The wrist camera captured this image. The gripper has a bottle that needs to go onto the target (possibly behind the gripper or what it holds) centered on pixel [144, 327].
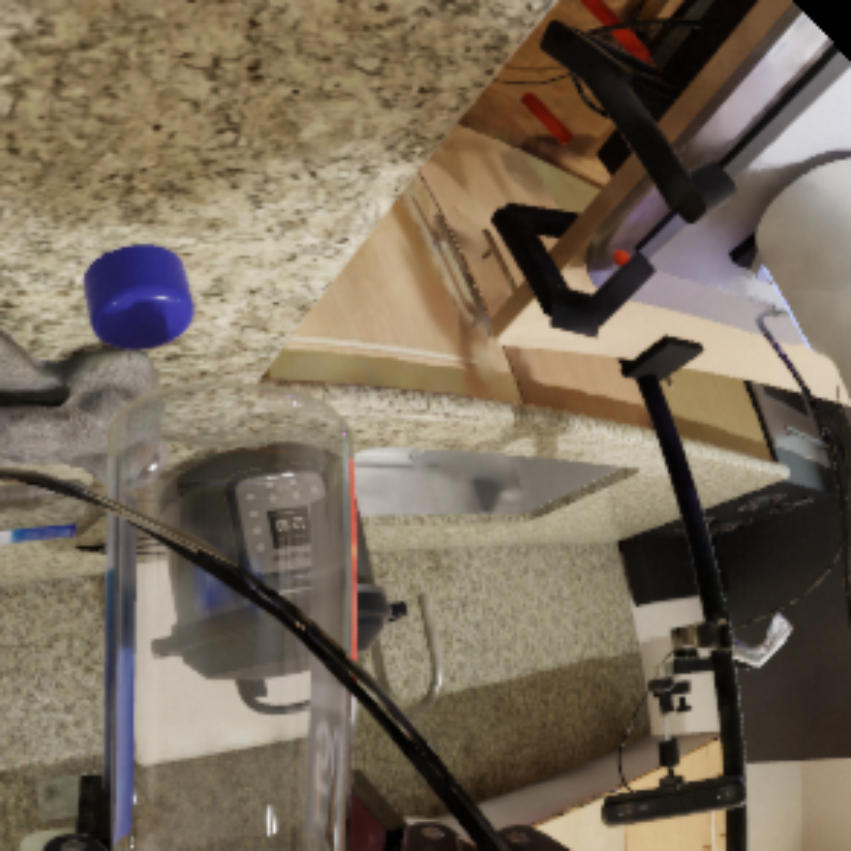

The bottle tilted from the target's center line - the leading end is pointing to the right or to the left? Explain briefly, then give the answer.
Leading end at (227, 416)
50 mm back along its center line: (228, 600)
If it were straight, that would be at (264, 595)
The difference has a component of 36.2 px to the left
At about 3.94 px/mm, that's 36.2 / 3.94 = 9.2 mm
Its rear end leans asin(9.2 / 50) = 11° that way, so its leading end points to the right
Answer: Right
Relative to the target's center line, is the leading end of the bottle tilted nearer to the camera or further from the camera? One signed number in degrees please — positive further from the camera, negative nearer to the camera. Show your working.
If it were straight, the bottle would be seen about 64° from end-on
It's seen about 69° from end-on
Its rear end leans 69 - 64 = 5° further from the camera, so its leading end points nearer to the camera
Answer: -5
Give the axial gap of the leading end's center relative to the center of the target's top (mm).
34.0 mm
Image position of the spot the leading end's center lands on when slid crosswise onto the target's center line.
(165, 427)
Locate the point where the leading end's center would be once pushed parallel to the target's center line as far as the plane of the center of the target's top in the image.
(202, 316)
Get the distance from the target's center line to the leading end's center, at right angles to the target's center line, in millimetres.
17.0 mm
